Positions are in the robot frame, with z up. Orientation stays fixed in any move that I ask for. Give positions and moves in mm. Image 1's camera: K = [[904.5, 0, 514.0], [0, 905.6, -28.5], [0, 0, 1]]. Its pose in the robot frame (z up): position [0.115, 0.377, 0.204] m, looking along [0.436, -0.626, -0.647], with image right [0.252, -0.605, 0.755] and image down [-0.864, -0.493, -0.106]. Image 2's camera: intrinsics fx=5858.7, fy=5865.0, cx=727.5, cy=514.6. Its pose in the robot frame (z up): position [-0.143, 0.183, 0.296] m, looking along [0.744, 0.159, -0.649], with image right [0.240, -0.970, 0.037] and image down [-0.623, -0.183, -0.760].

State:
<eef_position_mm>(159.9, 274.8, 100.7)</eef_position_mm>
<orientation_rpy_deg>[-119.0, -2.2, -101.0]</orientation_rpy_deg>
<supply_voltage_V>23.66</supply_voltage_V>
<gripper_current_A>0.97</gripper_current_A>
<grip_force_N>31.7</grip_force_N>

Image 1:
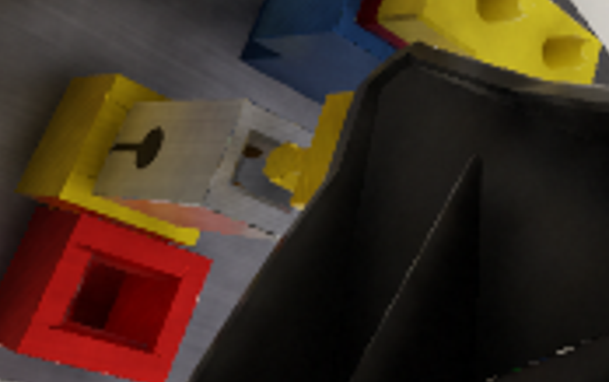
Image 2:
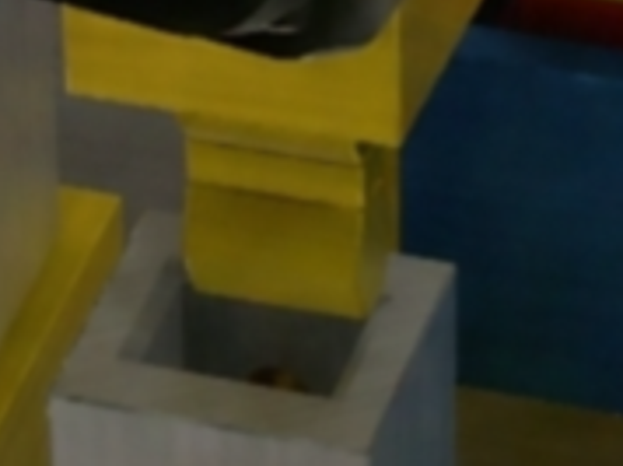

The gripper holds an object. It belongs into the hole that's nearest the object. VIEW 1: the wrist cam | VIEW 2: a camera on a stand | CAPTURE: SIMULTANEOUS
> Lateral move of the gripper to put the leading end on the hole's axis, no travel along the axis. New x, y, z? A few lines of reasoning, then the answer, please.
Now at (159.9, 274.8, 100.7)
Move by (-0.6, 2.3, 0.0)
x: 159.9 - 0.6 = 159.3
y: 274.8 + 2.3 = 277.1
z: 100.7 + 0.0 = 100.7
=> (159.3, 277.1, 100.7)
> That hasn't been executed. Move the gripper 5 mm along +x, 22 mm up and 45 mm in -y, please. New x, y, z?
(164.9, 229.8, 122.7)
